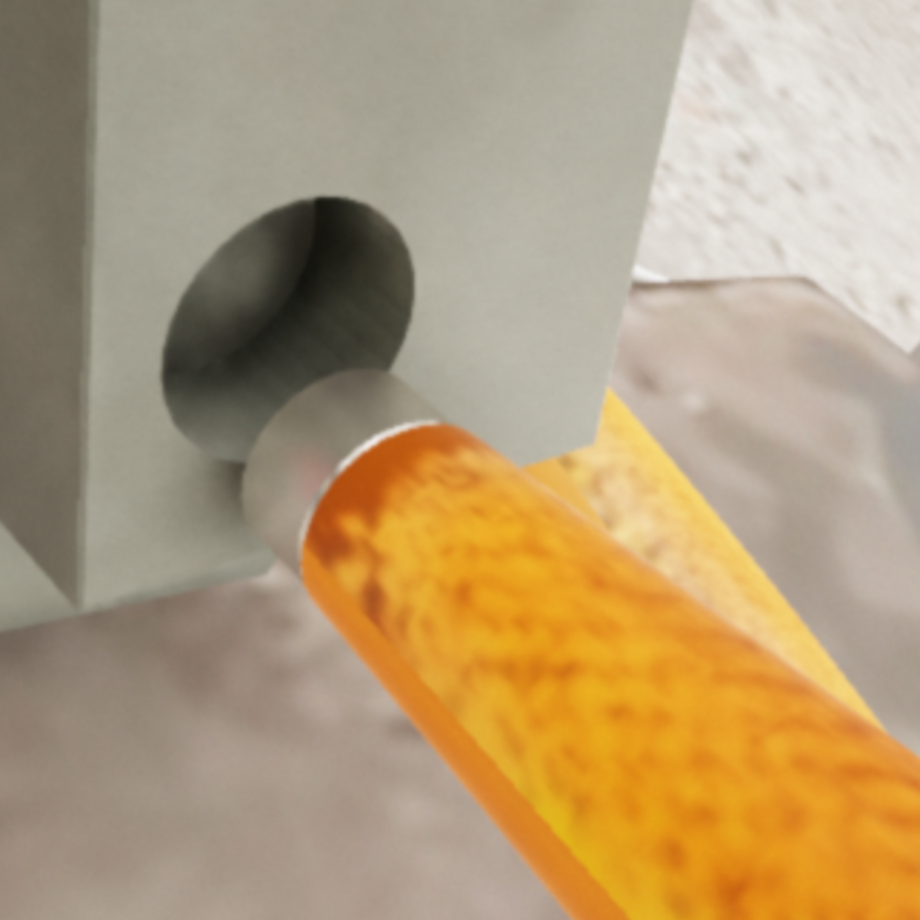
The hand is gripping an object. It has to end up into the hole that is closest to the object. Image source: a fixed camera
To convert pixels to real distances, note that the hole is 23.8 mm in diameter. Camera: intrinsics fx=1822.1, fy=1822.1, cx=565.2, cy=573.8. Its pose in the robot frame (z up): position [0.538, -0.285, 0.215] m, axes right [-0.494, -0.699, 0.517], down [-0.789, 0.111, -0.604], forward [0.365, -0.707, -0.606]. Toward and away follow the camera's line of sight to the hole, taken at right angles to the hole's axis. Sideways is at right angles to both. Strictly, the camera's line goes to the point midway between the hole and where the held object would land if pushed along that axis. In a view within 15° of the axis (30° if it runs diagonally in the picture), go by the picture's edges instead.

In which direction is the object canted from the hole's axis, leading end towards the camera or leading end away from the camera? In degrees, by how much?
away, 2°

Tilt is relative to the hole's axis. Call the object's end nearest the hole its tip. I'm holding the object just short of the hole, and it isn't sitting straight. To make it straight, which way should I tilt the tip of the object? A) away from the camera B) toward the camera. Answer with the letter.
B

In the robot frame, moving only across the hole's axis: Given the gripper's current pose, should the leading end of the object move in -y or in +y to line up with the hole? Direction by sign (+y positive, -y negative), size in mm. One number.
4

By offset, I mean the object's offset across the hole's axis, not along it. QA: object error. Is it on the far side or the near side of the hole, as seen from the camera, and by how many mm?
Far side, 8 mm

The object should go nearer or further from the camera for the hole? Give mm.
Nearer, 8 mm.

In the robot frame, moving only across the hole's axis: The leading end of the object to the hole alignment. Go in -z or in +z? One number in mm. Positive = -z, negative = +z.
-9

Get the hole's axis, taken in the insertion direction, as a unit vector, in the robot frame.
[0.95, 0.00, -0.32]

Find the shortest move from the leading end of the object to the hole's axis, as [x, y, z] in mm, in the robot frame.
[3.0, 3.9, 8.7]

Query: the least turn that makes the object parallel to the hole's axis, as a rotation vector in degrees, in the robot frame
[1, 0, 2]
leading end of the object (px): (323, 451)
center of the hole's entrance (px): (293, 334)
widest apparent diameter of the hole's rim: 299 px
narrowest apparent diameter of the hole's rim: 212 px
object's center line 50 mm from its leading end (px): (723, 831)
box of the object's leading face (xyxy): [233, 360, 409, 538]
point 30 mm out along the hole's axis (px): (527, 536)
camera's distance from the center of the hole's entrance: 14.8 cm
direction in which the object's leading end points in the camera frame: [-0.61, -0.55, 0.57]
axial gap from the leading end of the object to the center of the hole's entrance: 3 mm
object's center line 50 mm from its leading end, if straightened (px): (738, 829)
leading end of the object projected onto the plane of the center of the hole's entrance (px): (302, 431)
